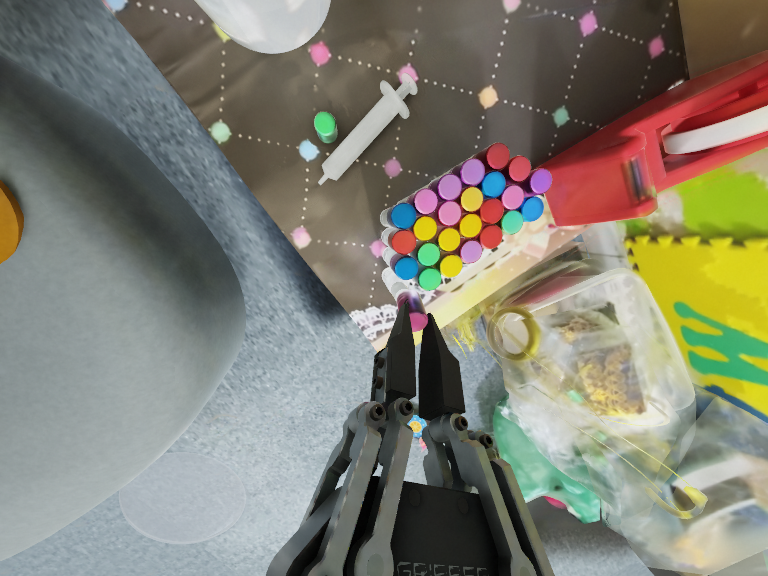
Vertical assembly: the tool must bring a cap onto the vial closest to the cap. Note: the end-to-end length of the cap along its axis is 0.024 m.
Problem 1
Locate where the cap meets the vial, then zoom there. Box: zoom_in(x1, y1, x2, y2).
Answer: zoom_in(340, 250, 440, 350)
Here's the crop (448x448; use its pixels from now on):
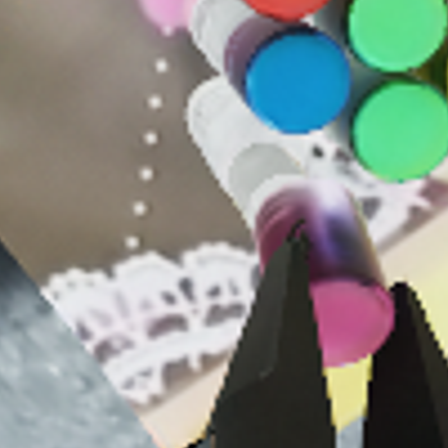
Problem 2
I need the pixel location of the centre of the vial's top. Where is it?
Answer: (287, 211)
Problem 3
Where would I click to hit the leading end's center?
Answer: (307, 223)
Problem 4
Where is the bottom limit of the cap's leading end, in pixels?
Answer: (303, 267)
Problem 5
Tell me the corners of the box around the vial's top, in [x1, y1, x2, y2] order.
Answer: [247, 173, 326, 250]
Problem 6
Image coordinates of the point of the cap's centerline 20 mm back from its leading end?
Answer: (330, 308)
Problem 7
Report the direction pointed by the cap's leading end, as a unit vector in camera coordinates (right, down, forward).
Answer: [-0.08, -0.55, 0.83]
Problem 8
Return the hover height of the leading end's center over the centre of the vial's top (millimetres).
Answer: 5 mm
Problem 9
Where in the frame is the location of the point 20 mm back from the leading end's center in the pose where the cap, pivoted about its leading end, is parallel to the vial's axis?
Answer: (339, 265)
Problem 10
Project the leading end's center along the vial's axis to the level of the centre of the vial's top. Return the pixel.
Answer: (300, 214)
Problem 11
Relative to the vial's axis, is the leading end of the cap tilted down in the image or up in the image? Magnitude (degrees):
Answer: Up, 19 degrees
